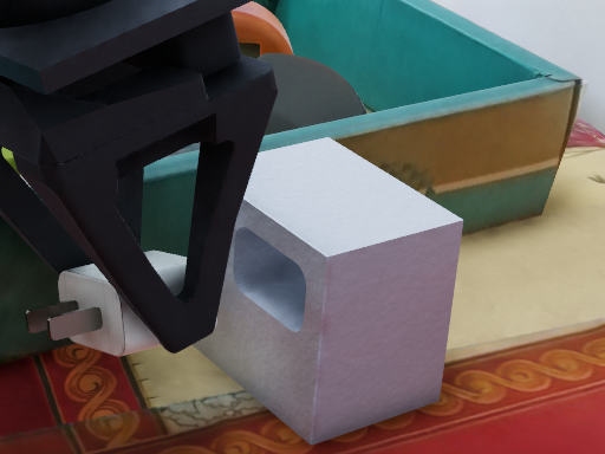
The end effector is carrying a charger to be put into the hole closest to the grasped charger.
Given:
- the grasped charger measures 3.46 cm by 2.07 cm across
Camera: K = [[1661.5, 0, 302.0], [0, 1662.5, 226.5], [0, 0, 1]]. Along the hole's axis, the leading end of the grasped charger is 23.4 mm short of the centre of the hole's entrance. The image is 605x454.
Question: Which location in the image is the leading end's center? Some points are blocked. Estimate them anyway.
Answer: (184, 289)
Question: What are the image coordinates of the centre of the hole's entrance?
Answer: (268, 278)
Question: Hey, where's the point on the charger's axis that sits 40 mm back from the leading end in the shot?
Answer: (58, 320)
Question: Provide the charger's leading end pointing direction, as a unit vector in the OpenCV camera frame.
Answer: [0.80, -0.19, 0.57]
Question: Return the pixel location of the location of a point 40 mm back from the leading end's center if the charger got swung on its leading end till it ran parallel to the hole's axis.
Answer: (57, 323)
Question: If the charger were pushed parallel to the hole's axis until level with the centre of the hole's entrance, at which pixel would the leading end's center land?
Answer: (252, 271)
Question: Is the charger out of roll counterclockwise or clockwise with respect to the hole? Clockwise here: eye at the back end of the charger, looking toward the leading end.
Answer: Counterclockwise
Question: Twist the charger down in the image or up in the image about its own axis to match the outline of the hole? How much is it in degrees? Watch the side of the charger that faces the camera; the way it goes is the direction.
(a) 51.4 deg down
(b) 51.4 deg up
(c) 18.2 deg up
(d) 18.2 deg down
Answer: d
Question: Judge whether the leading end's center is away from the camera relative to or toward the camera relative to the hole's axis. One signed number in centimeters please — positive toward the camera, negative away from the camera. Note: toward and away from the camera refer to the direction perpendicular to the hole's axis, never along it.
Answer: -0.7
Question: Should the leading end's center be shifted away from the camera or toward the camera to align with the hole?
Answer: Toward
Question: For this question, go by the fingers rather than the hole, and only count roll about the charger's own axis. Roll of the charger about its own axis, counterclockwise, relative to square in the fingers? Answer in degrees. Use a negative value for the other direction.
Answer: +9.3
